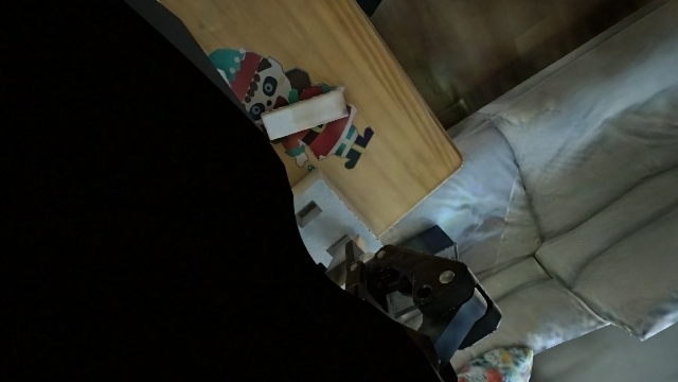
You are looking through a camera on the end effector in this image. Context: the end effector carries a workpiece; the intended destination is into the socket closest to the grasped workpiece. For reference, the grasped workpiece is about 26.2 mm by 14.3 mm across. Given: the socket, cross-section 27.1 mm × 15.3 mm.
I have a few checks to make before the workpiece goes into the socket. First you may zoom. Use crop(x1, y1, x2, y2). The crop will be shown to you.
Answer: crop(290, 210, 420, 340)
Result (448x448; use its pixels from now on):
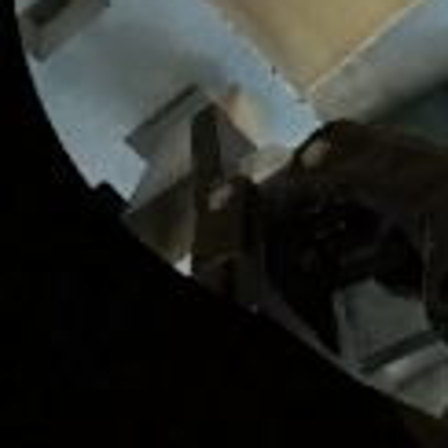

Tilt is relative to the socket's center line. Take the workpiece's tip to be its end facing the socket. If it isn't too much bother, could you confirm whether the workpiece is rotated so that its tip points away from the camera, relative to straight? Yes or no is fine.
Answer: Yes

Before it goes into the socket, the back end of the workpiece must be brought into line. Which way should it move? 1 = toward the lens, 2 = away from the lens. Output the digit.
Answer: 2

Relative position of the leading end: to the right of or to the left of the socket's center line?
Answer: right

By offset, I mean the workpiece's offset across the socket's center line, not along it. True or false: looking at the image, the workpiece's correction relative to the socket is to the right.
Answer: False

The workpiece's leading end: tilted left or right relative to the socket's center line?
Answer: right

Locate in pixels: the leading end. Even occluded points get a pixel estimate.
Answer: x=215, y=127

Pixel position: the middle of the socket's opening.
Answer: x=174, y=127

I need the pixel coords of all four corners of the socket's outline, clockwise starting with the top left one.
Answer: x=121, y=139, x=193, y=82, x=225, y=114, x=155, y=171

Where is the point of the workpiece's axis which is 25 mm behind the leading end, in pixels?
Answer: x=207, y=151

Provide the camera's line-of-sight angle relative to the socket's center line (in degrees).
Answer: 33 deg

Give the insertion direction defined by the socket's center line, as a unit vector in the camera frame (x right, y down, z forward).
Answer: [-0.14, -0.34, 0.93]

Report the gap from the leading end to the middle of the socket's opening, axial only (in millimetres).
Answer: 4 mm

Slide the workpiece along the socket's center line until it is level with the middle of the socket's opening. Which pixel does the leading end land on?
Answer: x=213, y=119
